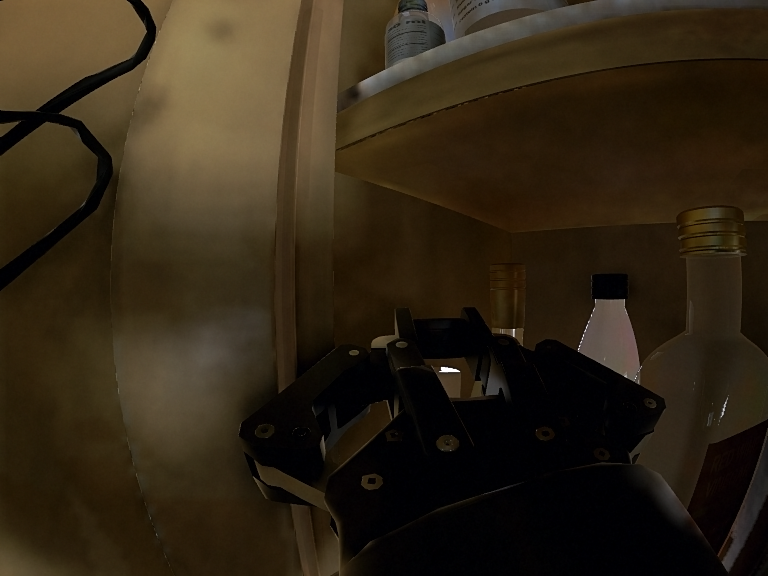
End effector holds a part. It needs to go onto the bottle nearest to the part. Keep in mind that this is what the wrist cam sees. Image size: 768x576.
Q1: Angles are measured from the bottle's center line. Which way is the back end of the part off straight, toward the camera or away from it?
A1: Away from the camera, by 7.9°.
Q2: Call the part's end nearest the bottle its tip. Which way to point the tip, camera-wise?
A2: Away from the camera.
